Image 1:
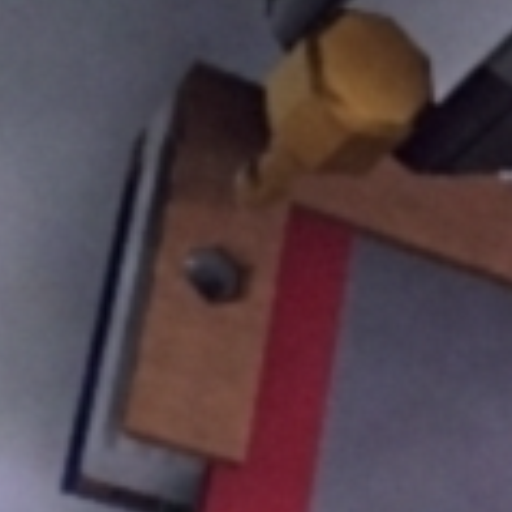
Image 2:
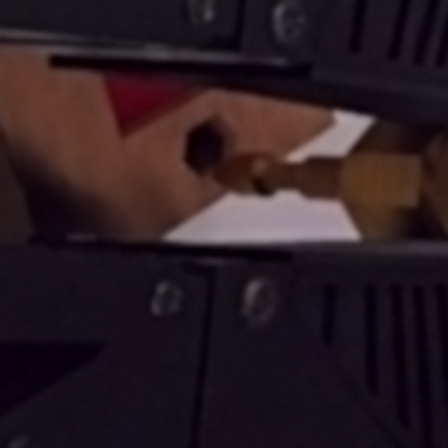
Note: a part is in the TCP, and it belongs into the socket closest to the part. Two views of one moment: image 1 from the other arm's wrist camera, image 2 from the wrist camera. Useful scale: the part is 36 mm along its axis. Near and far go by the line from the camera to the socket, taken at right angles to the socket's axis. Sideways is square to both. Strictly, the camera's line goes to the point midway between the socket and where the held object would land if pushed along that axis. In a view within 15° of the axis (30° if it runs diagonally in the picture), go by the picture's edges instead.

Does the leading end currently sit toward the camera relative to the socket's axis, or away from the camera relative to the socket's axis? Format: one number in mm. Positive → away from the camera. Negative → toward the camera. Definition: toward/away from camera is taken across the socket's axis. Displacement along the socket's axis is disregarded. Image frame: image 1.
6
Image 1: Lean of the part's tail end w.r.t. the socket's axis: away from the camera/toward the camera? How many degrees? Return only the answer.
1° away
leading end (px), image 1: (245, 203)
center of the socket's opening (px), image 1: (216, 269)
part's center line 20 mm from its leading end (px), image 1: (313, 132)
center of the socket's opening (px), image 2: (210, 149)
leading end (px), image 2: (217, 173)
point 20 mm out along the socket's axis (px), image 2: (340, 158)
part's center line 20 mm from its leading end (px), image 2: (351, 179)
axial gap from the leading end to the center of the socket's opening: 7 mm
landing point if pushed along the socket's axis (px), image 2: (174, 170)
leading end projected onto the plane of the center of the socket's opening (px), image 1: (226, 224)
